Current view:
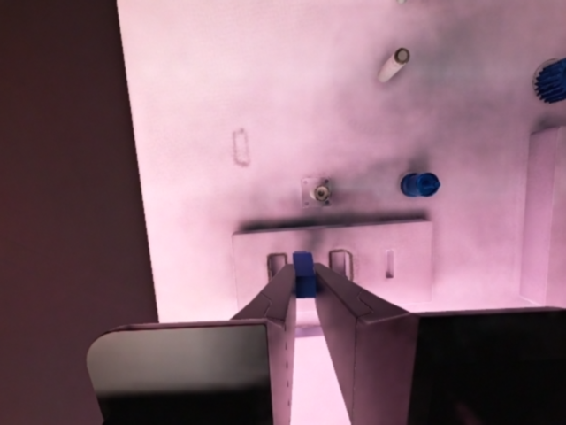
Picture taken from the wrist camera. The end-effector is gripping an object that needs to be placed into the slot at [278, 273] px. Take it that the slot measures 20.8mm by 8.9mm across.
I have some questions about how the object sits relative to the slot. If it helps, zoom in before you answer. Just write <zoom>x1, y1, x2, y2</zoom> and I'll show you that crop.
<zoom>250, 200, 350, 300</zoom>
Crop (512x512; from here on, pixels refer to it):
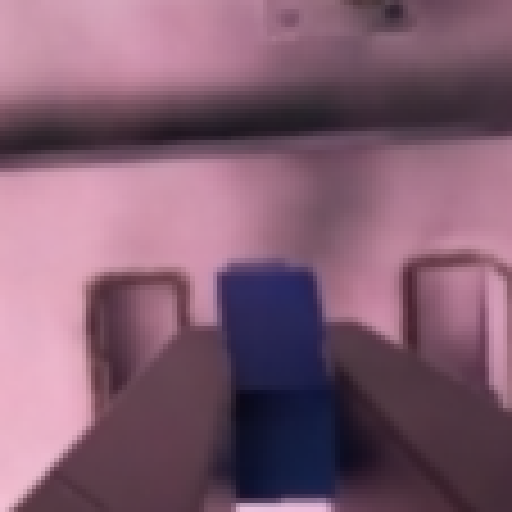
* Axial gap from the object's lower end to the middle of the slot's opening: 7.4 mm
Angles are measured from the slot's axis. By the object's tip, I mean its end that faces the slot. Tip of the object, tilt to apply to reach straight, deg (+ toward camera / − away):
3°
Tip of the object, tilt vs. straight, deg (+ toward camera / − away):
-3°
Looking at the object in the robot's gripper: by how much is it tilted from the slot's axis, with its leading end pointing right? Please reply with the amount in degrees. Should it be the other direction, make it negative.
1
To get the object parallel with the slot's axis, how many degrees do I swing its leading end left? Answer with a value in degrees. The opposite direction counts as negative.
1
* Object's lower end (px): (258, 345)
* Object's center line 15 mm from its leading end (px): (271, 396)
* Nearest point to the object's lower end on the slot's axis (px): (143, 399)
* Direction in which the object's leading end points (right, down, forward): [0.00, -0.07, 1.00]
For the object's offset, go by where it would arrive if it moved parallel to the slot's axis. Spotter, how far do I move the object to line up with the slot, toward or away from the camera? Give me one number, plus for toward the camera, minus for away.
-3.7 mm
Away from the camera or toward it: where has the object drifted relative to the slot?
Toward it
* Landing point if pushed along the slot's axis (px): (250, 322)
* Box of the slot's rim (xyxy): [97, 281, 187, 463]
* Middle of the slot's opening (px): (142, 373)
